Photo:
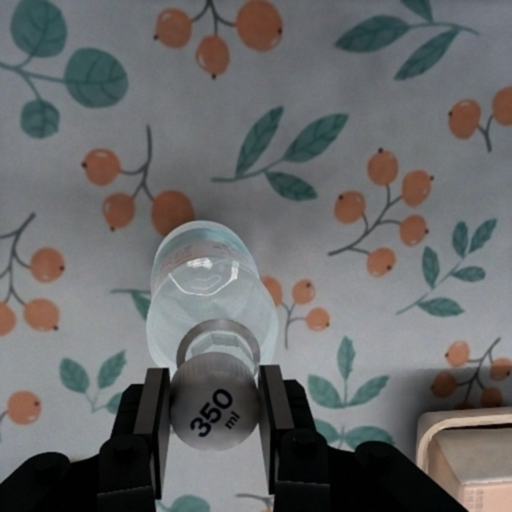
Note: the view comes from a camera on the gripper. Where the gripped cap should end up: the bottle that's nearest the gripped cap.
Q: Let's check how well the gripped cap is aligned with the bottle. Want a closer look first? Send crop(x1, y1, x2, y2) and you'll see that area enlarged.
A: crop(120, 310, 270, 460)
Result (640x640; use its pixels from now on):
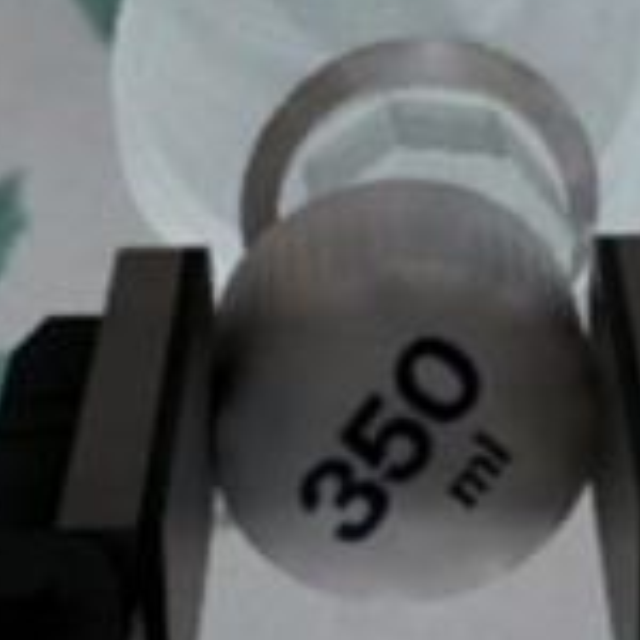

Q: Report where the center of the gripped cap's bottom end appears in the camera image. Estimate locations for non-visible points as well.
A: [395, 344]

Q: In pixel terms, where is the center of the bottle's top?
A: [433, 278]

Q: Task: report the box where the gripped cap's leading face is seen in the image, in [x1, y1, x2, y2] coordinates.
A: [209, 176, 577, 505]

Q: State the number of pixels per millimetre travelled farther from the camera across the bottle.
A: 10.9

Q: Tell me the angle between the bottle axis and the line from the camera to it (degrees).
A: 25 degrees

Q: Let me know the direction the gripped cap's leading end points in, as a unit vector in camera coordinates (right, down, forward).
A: [-0.14, -0.29, 0.95]

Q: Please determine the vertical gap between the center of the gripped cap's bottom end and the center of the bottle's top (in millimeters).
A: 10 mm

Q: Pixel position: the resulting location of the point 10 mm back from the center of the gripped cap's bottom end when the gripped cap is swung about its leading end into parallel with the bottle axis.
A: [403, 404]

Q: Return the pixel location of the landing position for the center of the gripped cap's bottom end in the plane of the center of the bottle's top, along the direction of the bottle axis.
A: [388, 289]

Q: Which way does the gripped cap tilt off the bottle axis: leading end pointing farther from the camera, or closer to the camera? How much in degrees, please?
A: closer, 3 degrees

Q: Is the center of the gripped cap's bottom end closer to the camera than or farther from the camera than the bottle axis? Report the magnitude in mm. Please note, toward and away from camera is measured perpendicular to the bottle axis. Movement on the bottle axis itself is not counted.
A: 0 mm

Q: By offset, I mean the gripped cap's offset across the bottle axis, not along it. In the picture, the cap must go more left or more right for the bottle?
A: More right
